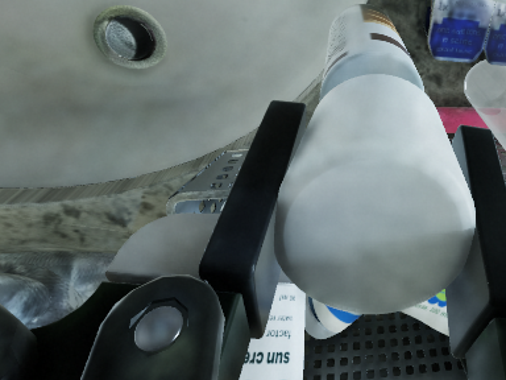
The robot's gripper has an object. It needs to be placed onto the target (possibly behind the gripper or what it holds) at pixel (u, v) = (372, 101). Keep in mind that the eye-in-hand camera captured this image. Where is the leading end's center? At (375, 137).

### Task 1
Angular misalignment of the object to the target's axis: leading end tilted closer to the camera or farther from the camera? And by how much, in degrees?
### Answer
7 deg farther
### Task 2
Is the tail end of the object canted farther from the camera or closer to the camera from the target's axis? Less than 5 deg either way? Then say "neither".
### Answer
Closer
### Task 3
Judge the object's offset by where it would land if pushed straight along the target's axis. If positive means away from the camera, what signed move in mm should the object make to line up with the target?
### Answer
+2 mm
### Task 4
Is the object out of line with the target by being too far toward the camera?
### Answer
Yes
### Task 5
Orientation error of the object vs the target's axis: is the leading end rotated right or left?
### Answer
Right
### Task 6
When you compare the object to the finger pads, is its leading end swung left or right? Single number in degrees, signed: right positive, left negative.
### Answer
1
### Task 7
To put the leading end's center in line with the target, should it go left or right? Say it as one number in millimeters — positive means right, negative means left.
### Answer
1
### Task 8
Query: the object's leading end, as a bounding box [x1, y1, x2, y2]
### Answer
[309, 73, 441, 194]
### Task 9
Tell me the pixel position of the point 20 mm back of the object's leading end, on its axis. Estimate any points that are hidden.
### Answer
(374, 176)
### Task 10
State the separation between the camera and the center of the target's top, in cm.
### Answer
12.3 cm
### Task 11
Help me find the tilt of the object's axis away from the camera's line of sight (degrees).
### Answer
24
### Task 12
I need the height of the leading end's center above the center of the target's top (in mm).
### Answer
26
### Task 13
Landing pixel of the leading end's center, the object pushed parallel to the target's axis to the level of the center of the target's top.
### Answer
(369, 95)
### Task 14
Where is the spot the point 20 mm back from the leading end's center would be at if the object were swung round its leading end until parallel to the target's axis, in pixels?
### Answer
(382, 184)
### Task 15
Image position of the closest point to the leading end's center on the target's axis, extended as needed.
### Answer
(378, 144)
